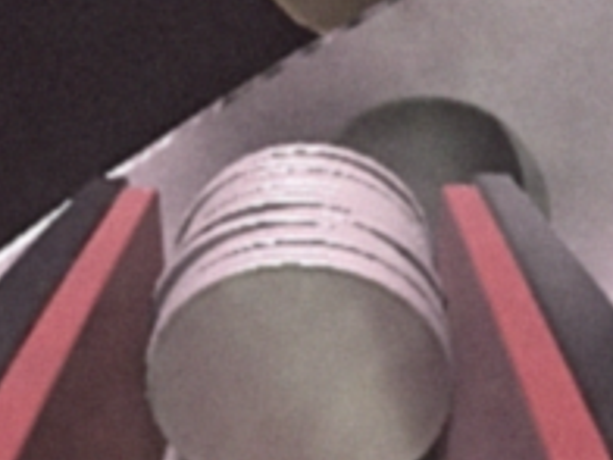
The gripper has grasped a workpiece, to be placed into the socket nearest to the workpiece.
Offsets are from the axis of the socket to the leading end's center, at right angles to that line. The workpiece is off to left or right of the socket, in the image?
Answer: Left

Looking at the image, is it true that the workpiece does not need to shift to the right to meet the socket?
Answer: No

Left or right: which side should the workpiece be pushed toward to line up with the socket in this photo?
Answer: right

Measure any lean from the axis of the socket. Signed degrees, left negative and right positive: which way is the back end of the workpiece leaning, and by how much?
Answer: -3°

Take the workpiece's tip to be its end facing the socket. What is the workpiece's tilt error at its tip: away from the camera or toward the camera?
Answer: The tip is off by 12° toward the camera.
